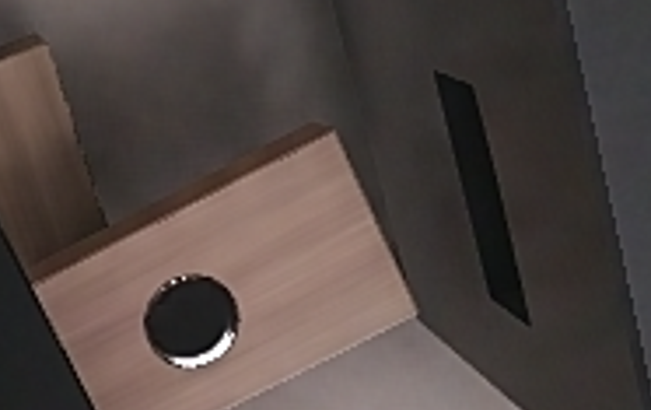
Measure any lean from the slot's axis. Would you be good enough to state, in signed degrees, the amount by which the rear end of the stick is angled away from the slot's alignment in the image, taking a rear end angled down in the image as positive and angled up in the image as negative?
+7.7°

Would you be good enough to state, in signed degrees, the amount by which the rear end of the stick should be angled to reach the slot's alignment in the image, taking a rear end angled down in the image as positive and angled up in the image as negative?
-7.7°

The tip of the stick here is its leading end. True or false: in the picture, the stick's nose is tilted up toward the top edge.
True

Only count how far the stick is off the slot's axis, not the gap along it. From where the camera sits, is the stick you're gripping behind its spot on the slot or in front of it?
Behind

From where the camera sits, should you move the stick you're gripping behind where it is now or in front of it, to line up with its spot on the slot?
In front

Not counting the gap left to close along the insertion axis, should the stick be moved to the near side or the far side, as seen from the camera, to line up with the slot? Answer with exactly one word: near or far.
near

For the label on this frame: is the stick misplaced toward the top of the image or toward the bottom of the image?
Top

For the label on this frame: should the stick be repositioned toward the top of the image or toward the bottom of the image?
Bottom
